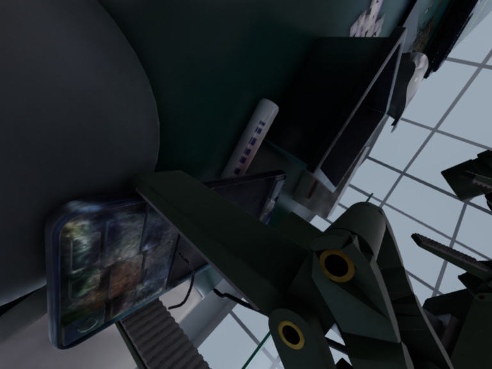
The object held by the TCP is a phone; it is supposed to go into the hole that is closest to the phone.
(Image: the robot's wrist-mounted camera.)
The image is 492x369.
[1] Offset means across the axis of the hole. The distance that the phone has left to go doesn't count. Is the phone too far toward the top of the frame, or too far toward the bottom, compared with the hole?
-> Too far toward the bottom
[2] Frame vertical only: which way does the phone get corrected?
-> Toward the top
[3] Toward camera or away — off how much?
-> 6.9 mm away from the camera.
